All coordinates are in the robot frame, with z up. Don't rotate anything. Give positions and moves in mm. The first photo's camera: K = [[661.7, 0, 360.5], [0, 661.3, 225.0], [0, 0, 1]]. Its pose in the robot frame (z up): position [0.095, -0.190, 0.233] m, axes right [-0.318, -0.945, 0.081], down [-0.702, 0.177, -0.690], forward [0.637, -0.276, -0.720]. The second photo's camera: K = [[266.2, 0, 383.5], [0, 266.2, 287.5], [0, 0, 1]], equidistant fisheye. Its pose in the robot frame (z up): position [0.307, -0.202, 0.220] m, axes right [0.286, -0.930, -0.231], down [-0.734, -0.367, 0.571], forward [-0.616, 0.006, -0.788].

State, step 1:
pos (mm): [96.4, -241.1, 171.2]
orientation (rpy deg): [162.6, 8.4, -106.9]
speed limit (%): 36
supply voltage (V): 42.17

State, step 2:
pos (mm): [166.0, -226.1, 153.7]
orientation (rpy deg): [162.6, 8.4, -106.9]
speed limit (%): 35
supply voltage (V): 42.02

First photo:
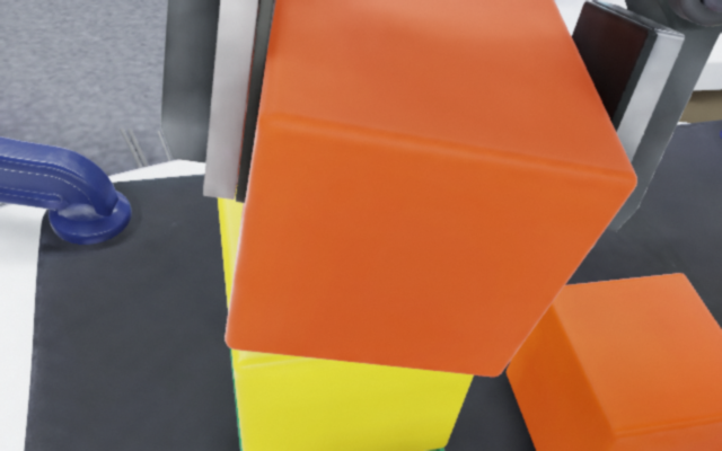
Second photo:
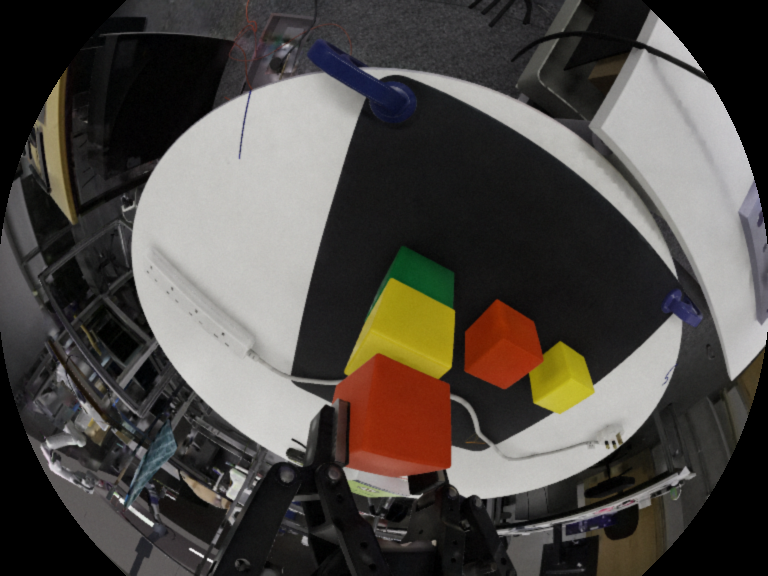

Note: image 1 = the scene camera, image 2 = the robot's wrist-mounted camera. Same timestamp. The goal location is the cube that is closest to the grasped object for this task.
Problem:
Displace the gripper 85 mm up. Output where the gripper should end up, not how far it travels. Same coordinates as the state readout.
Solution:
[166.0, -226.1, 238.7]

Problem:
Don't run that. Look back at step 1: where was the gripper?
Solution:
[96.4, -241.1, 171.2]

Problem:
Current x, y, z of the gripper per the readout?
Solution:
[166.0, -226.1, 153.7]

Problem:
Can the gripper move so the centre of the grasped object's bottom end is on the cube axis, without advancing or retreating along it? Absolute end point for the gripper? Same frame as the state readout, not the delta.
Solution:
[172.5, -224.3, 153.7]
